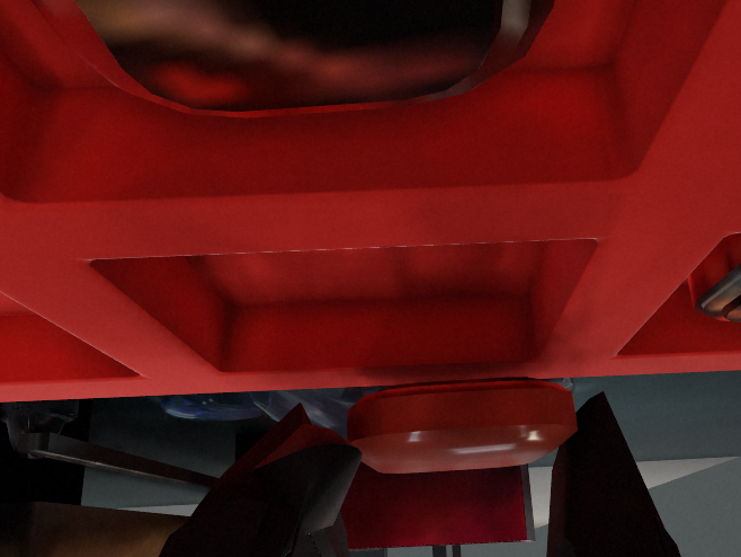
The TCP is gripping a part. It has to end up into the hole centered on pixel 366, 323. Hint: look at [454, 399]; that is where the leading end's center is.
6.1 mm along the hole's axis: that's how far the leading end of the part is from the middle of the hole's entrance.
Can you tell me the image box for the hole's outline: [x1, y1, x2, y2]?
[84, 238, 617, 375]
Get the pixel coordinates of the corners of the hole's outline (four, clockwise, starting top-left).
[84, 262], [617, 238], [536, 361], [213, 375]
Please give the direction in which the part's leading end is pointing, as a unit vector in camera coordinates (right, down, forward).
[-0.06, -0.93, 0.36]
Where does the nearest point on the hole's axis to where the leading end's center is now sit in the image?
[367, 369]
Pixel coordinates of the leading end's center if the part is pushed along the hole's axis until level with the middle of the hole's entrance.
[451, 360]
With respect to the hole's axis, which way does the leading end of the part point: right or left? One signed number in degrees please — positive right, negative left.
-1.0
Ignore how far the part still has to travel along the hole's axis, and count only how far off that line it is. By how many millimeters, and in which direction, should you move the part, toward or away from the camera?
23 mm toward the camera
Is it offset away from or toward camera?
Away
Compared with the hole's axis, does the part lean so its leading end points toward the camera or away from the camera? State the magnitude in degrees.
Toward, 1.2°
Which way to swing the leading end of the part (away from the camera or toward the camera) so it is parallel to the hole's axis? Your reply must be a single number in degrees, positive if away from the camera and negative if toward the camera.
1.2
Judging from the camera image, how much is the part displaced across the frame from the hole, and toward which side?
12 mm toward the right
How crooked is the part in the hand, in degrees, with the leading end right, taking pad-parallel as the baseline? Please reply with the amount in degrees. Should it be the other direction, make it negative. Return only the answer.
-2.4
